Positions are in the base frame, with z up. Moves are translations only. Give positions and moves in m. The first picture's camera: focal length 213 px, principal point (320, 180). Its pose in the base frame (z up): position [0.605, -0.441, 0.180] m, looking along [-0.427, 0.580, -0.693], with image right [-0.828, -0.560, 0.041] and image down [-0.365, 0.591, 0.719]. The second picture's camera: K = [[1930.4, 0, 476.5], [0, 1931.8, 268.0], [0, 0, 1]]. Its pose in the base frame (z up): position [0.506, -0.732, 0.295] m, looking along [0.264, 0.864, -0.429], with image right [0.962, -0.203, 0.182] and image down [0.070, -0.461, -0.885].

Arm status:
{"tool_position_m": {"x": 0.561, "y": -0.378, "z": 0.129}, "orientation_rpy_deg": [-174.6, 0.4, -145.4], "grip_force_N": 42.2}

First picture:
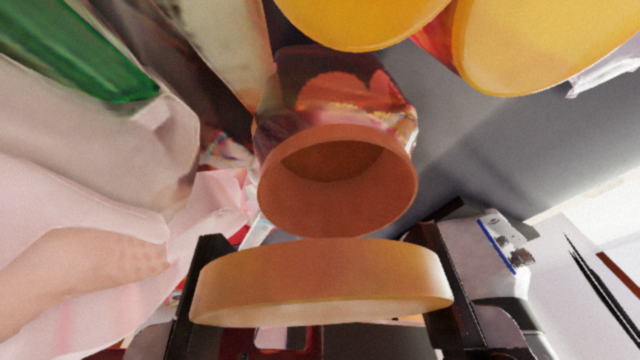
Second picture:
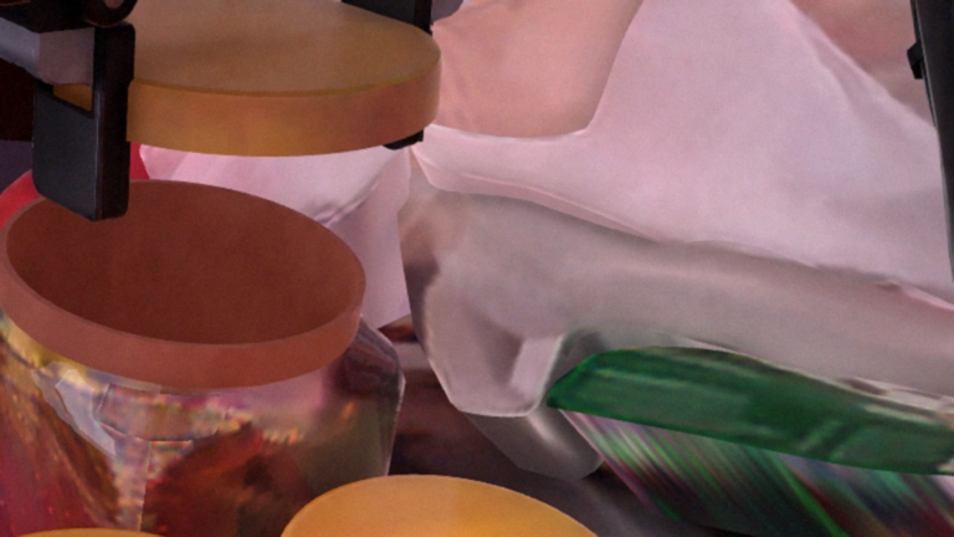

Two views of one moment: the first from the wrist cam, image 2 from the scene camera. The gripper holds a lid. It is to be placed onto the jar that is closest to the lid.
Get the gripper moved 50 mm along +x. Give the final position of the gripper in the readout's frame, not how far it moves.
{"x": 0.611, "y": -0.378, "z": 0.129}
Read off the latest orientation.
[-174.6, 0.4, -145.4]
